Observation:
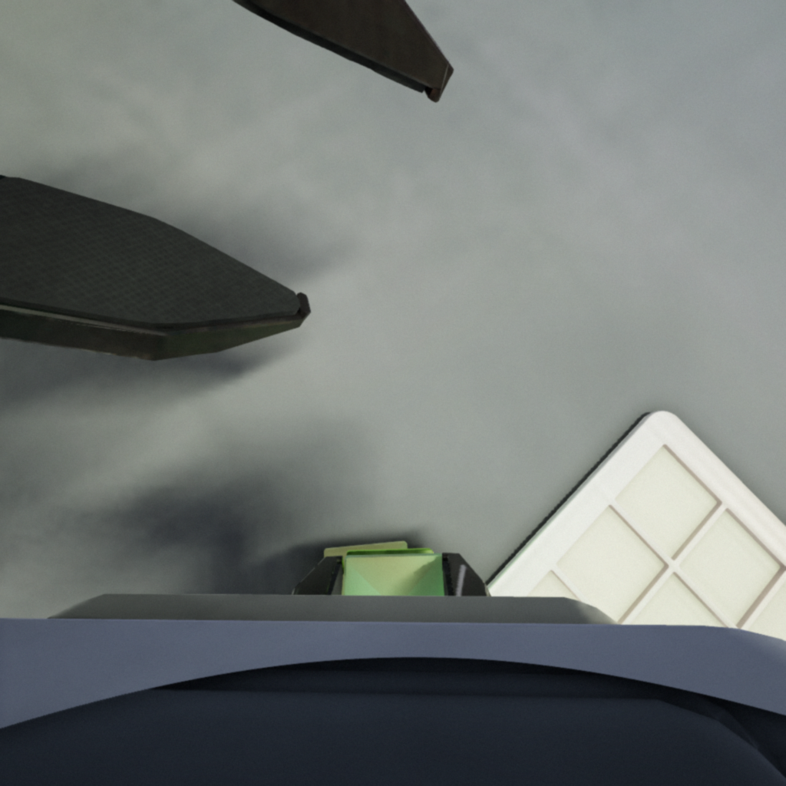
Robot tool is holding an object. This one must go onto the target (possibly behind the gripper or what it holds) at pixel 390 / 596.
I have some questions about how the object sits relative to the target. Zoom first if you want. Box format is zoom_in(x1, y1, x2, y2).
zoom_in(290, 470, 510, 690)
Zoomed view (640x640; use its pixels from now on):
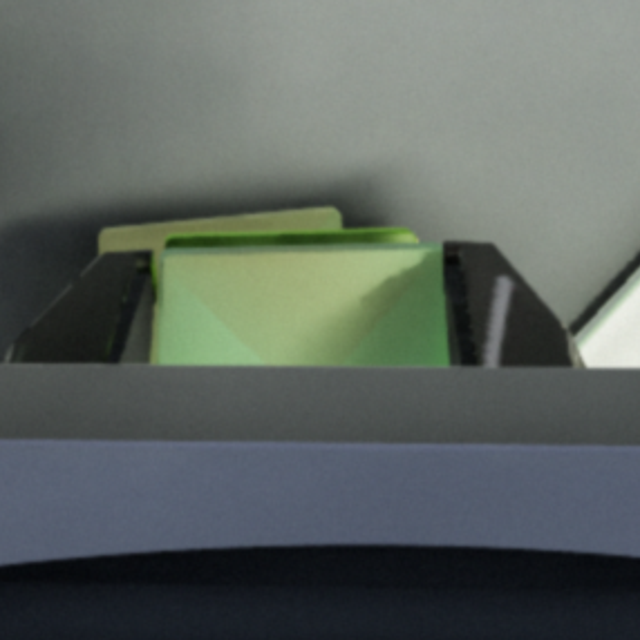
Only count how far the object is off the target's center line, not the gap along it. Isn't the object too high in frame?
Yes
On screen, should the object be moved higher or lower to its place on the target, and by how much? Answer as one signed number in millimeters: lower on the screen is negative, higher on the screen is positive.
-1.4 mm
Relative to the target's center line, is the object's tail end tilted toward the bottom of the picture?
yes
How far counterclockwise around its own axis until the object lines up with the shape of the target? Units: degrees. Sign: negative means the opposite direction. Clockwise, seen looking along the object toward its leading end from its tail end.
1
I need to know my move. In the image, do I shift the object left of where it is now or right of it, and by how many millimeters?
Right of it, 0.7 mm
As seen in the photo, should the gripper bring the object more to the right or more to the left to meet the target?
It should bring it more to the right.
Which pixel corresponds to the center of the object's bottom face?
[301, 391]
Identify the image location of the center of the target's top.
[293, 368]
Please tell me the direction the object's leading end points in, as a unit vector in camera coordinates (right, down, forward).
[-0.14, 0.09, 0.99]
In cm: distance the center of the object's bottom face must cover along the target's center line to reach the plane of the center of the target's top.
Can't tell exactly from nearly end-on: probably 0.70 to 2.40 cm. A side view would settle it.
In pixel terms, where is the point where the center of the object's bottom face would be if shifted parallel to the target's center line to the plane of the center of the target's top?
[286, 354]
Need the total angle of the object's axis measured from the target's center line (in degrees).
6°
